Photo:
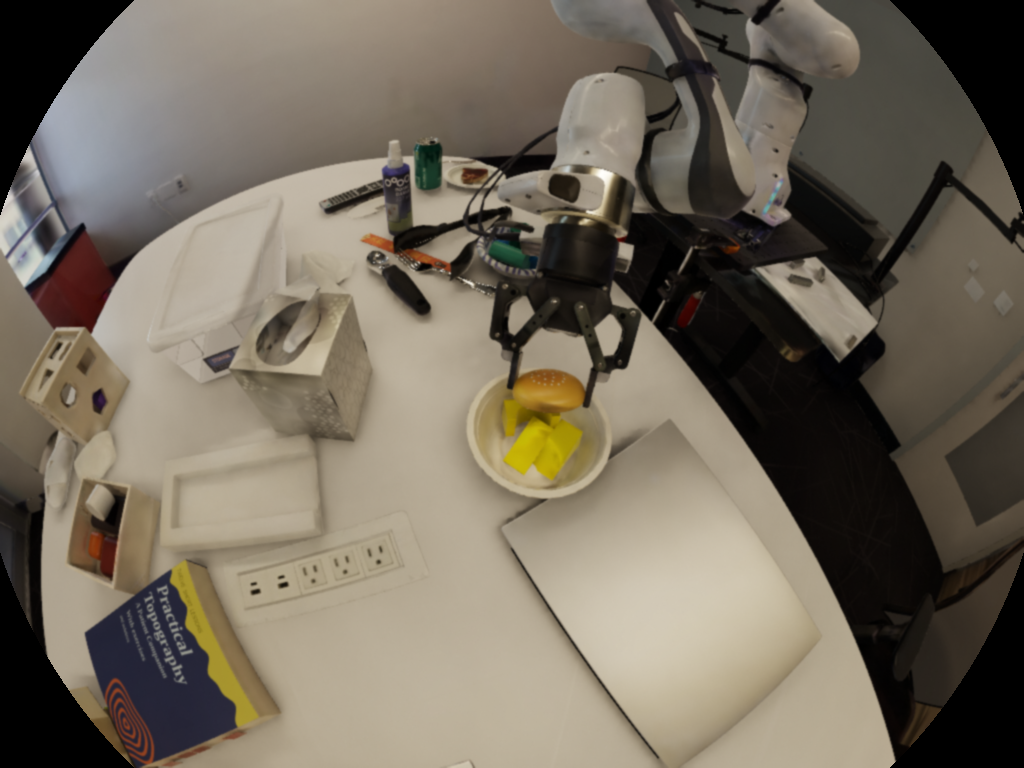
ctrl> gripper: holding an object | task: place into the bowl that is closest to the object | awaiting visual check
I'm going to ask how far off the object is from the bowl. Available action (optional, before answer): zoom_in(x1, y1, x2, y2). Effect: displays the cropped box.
zoom_in(430, 290, 700, 560)
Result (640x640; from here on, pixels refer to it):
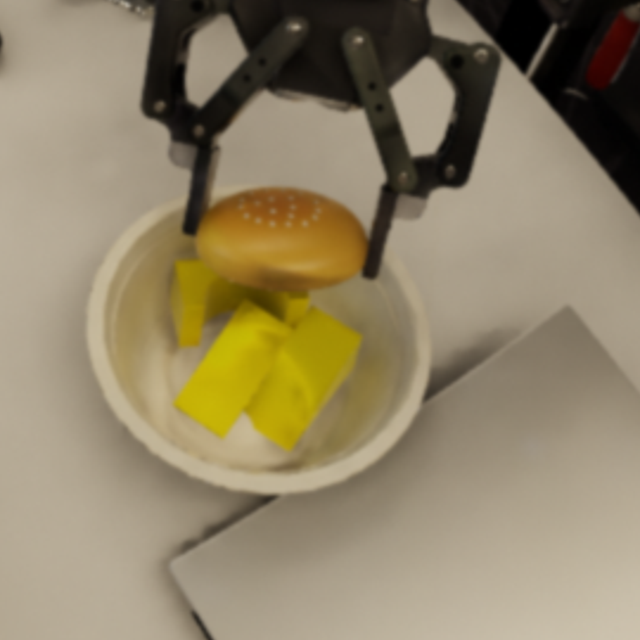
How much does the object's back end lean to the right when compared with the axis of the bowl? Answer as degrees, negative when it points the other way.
-13
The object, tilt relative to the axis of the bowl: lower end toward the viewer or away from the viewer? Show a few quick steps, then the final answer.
Lower end at [281, 249]
20 mm back along its center line: [284, 207]
If it were straight, that would be at [290, 222]
The difference has a component of 16.1 px away from the viewer
At about 1.93 px/mm, that's 16.1 / 1.93 = 8.3 mm
Its back end leans asin(8.3 / 20) = 25° that way, so its lower end points toward the viewer
Answer: Toward
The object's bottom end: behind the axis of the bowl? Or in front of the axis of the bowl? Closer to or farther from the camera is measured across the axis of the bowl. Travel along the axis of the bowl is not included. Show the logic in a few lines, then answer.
Lower end at [281, 249], bowl at [263, 323]
Gap along the axis ≈ 27.3 mm
Pushed straight in, it lands at [270, 282]
Its miss has a component of 40.7 px away from the viewer
Scale that way ≈ 1.91 px/mm
Offset = 40.7 / 1.91 = 21.3 mm
Answer: Behind
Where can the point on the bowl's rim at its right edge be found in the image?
[412, 374]
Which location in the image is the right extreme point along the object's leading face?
[366, 260]
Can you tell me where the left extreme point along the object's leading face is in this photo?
[198, 238]
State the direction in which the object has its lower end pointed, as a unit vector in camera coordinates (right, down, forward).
[-0.02, 0.89, 0.45]
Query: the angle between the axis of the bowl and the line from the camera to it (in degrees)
31
